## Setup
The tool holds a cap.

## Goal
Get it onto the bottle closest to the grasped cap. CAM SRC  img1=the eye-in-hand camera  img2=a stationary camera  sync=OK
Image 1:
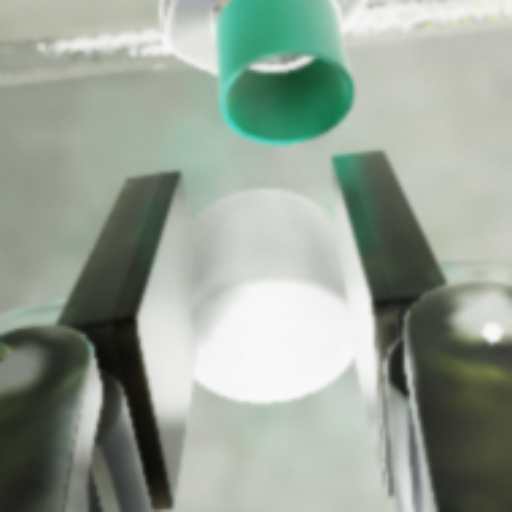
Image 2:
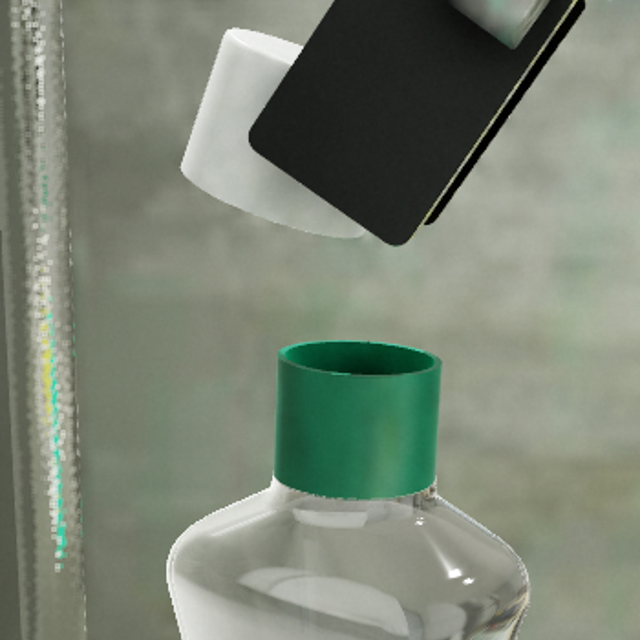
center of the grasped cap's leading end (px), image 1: [260, 252]
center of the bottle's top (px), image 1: [287, 101]
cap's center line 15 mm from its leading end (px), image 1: [270, 328]
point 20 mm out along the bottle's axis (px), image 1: [303, 211]
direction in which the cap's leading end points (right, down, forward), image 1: [-0.09, -0.56, 0.82]
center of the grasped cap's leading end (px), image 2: [274, 200]
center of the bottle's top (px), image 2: [360, 357]
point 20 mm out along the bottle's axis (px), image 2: [367, 197]
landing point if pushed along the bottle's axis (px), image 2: [270, 338]
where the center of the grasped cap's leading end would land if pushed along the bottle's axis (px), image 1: [252, 159]
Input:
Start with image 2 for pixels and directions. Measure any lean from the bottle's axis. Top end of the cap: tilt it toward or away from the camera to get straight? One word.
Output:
away
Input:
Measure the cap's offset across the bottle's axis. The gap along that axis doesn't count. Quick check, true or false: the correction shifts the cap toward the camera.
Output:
True
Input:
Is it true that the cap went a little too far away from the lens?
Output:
Yes
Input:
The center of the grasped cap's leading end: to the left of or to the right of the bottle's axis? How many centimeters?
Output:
left, 1.11 cm
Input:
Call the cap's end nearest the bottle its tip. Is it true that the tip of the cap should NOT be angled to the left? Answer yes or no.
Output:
yes
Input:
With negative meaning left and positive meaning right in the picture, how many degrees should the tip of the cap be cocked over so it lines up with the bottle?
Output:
16°
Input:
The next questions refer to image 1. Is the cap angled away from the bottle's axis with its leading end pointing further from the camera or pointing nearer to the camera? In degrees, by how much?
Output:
further, 17°
